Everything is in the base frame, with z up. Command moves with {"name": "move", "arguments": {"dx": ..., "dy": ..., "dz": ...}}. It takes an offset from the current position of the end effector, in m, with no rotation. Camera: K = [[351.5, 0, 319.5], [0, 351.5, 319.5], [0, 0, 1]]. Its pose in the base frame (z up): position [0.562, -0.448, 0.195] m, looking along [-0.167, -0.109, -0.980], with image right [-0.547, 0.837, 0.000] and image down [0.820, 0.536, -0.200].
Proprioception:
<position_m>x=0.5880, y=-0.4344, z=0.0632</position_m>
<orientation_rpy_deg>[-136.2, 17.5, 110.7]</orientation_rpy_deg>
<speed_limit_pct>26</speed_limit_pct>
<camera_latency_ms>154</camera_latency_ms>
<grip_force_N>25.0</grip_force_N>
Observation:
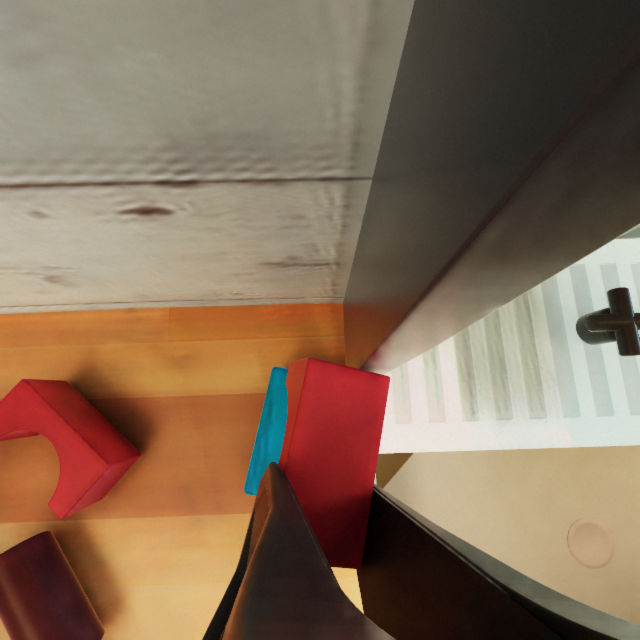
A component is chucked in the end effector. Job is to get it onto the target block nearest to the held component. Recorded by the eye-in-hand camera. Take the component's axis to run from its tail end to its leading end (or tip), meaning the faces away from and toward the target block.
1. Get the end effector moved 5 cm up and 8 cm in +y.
{"name": "move", "arguments": {"dx": 0.0000, "dy": 0.0800, "dz": 0.0500}}
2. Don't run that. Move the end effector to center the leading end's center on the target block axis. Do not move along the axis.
{"name": "move", "arguments": {"dx": 0.0039, "dy": -0.0089, "dz": 0.0000}}
